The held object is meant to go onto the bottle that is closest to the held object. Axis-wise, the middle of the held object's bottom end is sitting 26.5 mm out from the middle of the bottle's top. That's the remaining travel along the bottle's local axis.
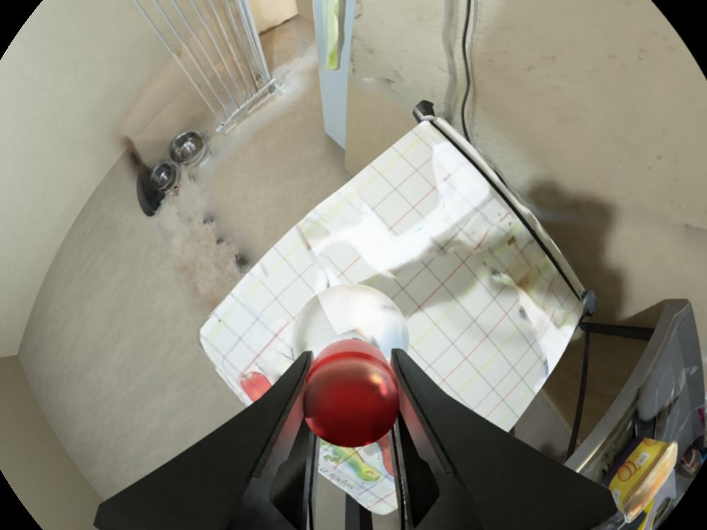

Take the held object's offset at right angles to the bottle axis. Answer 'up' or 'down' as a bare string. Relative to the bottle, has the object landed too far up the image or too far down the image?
up
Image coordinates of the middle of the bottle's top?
[350, 361]
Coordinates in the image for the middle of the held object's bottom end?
[351, 376]
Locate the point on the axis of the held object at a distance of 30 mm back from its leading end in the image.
[351, 410]
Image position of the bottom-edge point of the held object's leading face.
[351, 411]
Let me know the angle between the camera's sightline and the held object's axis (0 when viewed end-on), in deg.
17.8 degrees
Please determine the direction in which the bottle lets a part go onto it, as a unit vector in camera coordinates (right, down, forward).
[-0.01, 0.08, 1.00]
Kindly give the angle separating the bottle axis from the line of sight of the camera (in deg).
15.1 degrees
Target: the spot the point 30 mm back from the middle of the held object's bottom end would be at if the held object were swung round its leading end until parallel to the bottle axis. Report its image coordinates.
[351, 411]
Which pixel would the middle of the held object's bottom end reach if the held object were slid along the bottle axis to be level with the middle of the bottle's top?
[351, 357]
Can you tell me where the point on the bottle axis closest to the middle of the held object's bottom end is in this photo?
[350, 380]
